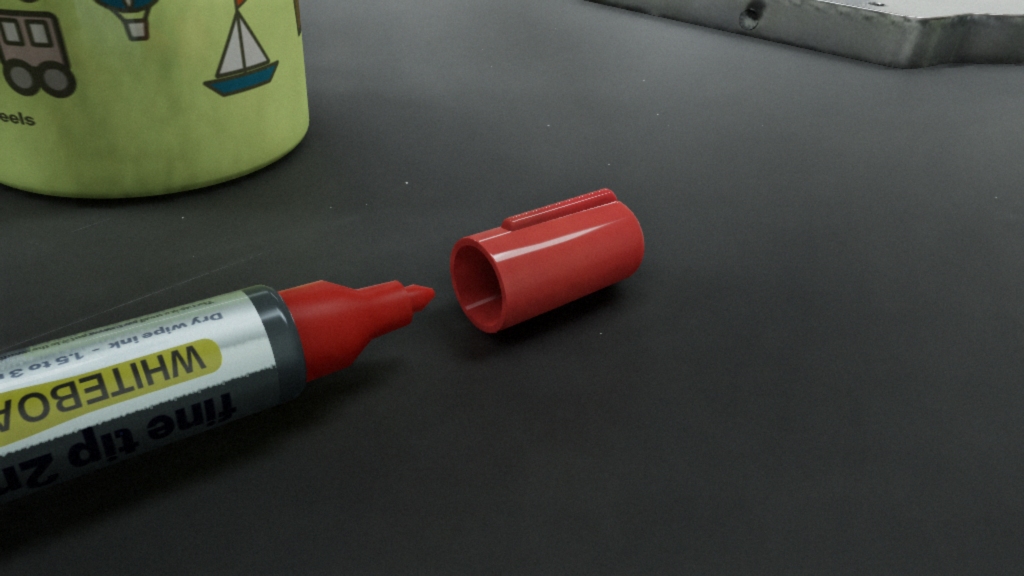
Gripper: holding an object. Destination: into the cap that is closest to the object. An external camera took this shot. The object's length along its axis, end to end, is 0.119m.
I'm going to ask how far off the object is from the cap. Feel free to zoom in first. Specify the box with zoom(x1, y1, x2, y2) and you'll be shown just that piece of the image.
zoom(160, 50, 540, 430)
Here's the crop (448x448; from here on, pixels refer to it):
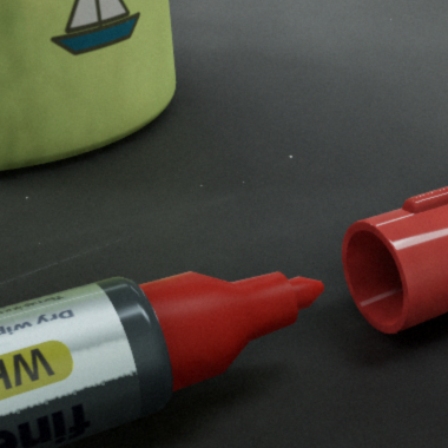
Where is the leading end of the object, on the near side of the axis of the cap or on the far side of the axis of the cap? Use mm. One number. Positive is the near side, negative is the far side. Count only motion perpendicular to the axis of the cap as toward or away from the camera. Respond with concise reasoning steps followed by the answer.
Leading end at (323, 285), cap at (373, 278)
Gap along the axis ≈ 9.7 mm
Pushed straight in, it lands at (378, 266)
Its miss has a component of 9.0 px to the near side
Scale that way ≈ 3.29 px/mm
Offset = 9.0 / 3.29 = 2.7 mm
Final answer: 2.7
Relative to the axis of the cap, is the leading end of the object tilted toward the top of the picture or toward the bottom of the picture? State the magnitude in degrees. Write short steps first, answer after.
Leading end at (323, 285)
30 mm back along its center line: (117, 350)
If it were straight, that would be at (119, 356)
The difference has a component of 5.8 px toward the top of the picture
At about 7.98 px/mm, that's 5.8 / 7.98 = 0.7 mm
Its rear end leans asin(0.7 / 30) = 1° that way, so its leading end points toward the bottom of the picture
Final answer: 1° down
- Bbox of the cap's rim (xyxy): [345, 230, 403, 325]
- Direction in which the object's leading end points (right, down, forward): [0.80, -0.27, 0.53]
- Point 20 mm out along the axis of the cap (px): (255, 319)
